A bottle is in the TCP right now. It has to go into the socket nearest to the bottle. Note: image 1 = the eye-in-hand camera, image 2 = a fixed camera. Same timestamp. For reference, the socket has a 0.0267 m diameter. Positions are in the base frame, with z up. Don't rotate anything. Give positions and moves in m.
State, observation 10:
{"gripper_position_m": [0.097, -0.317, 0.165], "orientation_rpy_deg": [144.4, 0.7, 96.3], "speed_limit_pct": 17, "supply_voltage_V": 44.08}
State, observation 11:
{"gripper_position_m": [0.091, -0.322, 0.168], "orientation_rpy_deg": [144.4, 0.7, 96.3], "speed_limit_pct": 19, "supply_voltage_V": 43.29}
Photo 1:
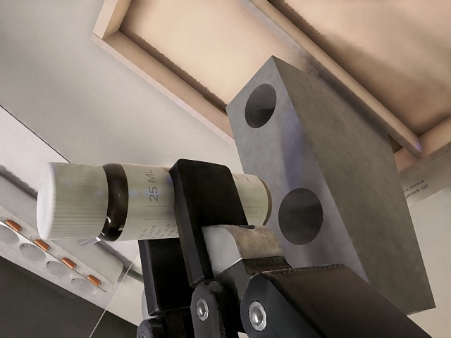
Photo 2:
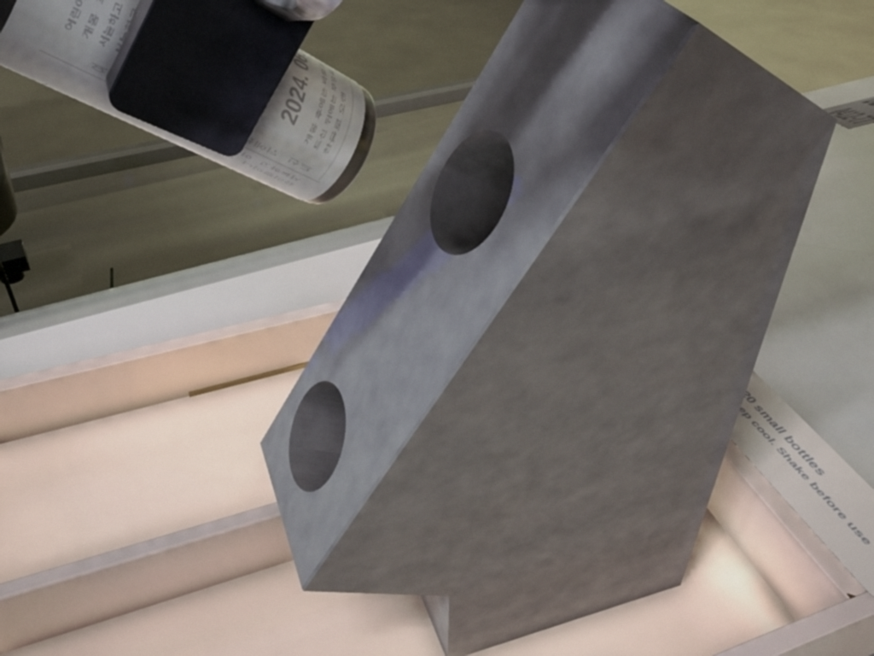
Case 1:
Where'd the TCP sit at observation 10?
[0.097, -0.317, 0.165]

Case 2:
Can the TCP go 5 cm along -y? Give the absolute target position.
[0.091, -0.372, 0.168]
